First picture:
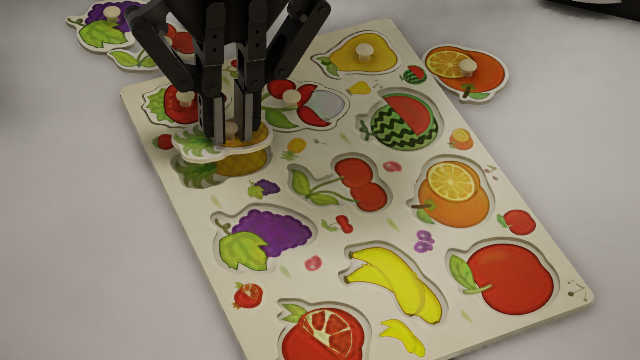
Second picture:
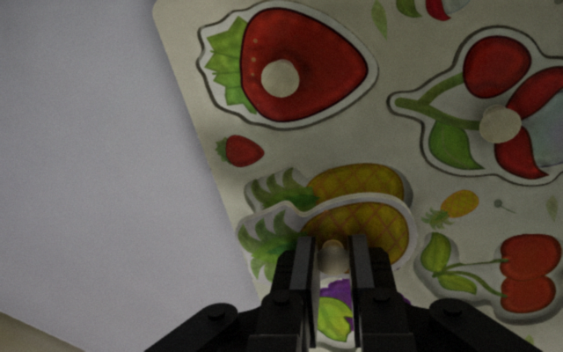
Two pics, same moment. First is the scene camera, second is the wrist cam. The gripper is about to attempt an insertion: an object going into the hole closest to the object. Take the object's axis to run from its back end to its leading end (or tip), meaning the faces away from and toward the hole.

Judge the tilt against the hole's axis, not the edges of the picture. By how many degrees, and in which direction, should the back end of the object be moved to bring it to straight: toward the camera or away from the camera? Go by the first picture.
8.2°, toward the camera
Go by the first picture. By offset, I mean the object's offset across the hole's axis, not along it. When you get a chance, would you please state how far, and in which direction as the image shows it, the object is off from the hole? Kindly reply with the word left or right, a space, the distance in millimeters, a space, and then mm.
right 0.8 mm
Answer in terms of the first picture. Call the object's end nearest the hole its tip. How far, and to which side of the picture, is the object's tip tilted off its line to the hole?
3.0° to the left
